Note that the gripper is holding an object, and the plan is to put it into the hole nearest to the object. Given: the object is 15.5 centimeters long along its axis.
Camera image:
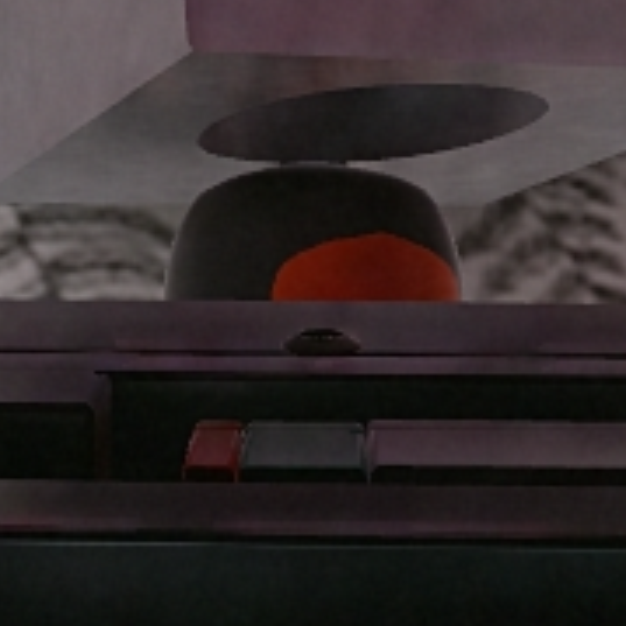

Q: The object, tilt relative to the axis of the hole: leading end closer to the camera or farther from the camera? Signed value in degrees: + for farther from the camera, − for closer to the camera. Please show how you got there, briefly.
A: Leading end at (310, 170)
10 mm back along its center line: (312, 300)
If it were straight, that would be at (322, 300)
The difference has a component of 0.5 px closer to the camera
At about 1.7 px/mm, that's 0.5 / 1.7 = 0.3 mm
Its tail end leans asin(0.3 / 10) = 2° that way, so its leading end points farther from the camera
Final answer: 2

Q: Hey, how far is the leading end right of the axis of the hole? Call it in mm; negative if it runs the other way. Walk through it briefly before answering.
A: Leading end at (310, 170), hole at (371, 126)
Gap along the axis ≈ 2.5 mm
Pushed straight in, it lands at (308, 139)
Its miss has a component of 64.5 px left
Scale that way ≈ 13.11 px/mm
Offset = 64.5 / 13.11 = 4.9 mm
Final answer: -4.9

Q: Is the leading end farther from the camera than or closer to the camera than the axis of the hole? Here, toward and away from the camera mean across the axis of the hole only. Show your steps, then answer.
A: Leading end at (310, 170), hole at (371, 126)
Gap along the axis ≈ 2.5 mm
Pushed straight in, it lands at (308, 139)
Its miss has a component of 6.6 px farther from the camera
Scale that way ≈ 2.75 px/mm
Offset = 6.6 / 2.75 = 2.4 mm
Final answer: farther

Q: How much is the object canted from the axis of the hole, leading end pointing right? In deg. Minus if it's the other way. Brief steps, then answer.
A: Leading end at (310, 170)
10 mm back along its center line: (312, 300)
If it were straight, that would be at (322, 300)
The difference has a component of 9.8 px left
At about 13.24 px/mm, that's 9.8 / 13.24 = 0.7 mm
Its tail end leans asin(0.7 / 10) = 4° that way, so its leading end points right
Final answer: 4

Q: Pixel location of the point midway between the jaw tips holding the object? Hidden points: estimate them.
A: (315, 572)

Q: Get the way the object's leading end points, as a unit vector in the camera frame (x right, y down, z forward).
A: [0.00, -0.97, 0.25]
